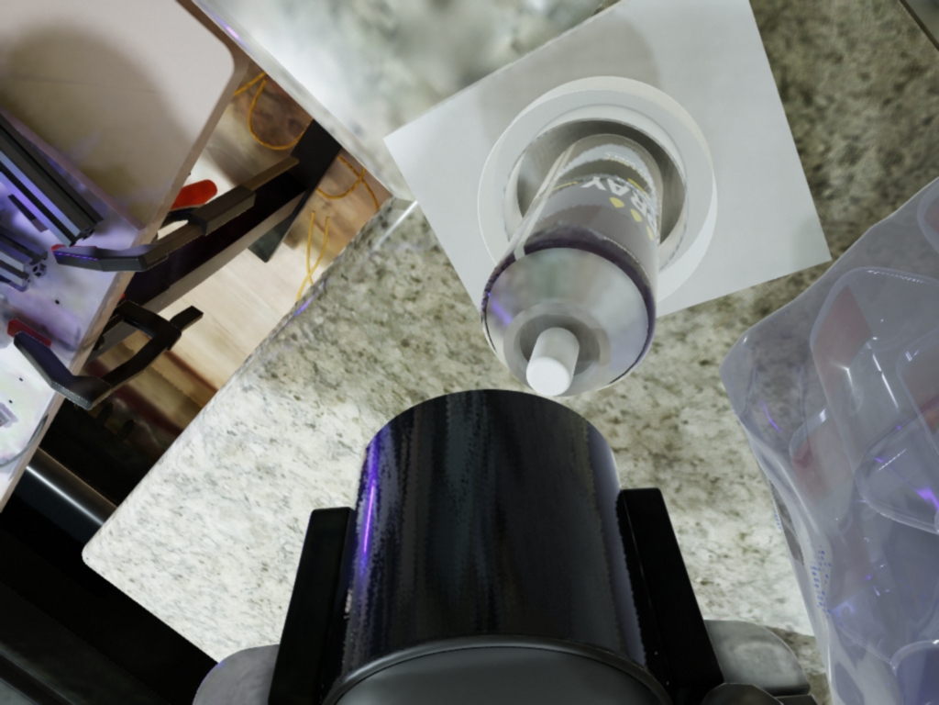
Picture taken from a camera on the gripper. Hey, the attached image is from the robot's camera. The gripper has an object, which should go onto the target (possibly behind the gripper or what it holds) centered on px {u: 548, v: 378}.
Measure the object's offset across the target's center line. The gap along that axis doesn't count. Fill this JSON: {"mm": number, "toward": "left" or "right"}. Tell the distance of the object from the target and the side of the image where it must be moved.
{"mm": 5, "toward": "right"}
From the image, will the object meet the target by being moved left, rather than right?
No
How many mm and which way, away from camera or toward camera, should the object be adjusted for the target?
1 mm away from the camera.
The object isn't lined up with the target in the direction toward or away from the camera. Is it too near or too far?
Too near
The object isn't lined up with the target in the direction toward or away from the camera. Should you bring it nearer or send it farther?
Farther
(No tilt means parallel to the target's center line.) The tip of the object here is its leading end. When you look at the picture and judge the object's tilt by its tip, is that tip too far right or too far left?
The tip is too far left.
